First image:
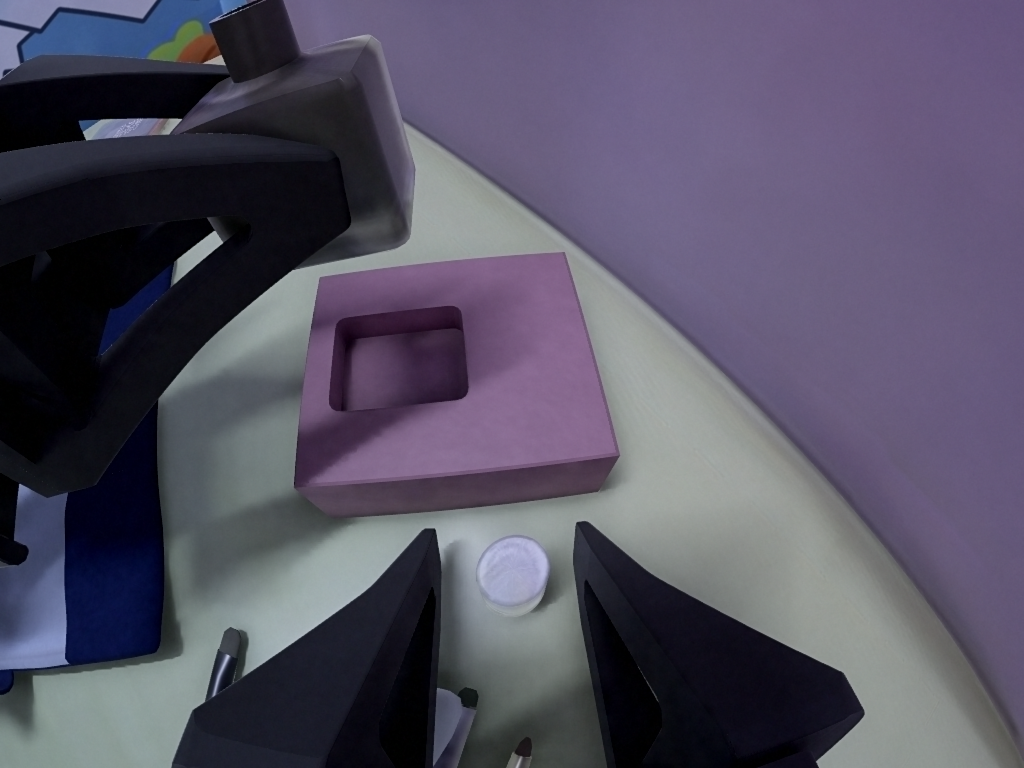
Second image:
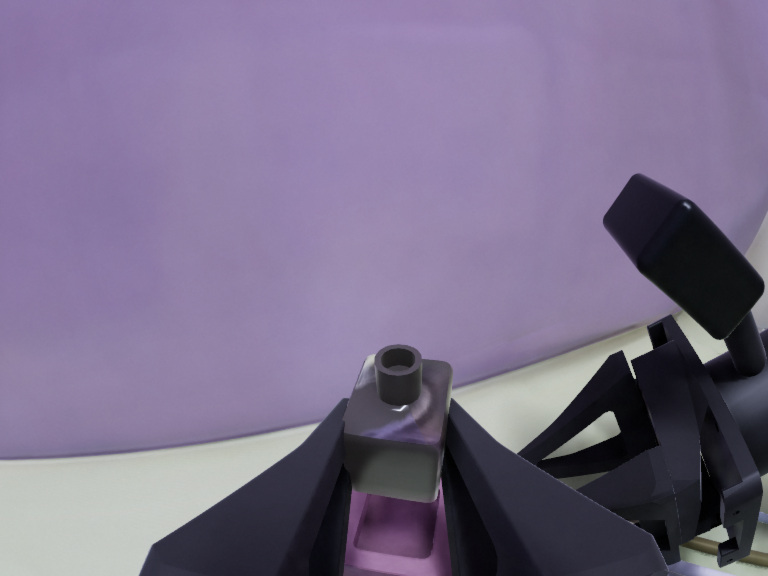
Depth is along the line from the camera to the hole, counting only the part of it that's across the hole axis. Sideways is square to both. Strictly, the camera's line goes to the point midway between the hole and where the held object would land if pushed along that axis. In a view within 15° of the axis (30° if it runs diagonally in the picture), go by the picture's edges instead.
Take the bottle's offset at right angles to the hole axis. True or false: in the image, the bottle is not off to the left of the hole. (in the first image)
False
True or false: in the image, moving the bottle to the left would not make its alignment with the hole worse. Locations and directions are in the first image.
False
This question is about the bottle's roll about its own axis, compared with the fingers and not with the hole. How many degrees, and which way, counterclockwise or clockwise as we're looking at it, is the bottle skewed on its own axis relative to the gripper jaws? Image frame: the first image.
12 degrees clockwise
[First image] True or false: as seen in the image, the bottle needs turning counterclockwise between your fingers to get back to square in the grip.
True
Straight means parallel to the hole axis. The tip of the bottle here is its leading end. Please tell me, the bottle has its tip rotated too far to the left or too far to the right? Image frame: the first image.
Too far to the right.
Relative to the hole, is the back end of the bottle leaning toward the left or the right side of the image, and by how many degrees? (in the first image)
Toward the left side, 4 degrees
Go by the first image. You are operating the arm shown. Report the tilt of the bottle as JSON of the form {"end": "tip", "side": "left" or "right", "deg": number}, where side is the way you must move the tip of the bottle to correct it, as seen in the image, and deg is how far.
{"end": "tip", "side": "left", "deg": 4}
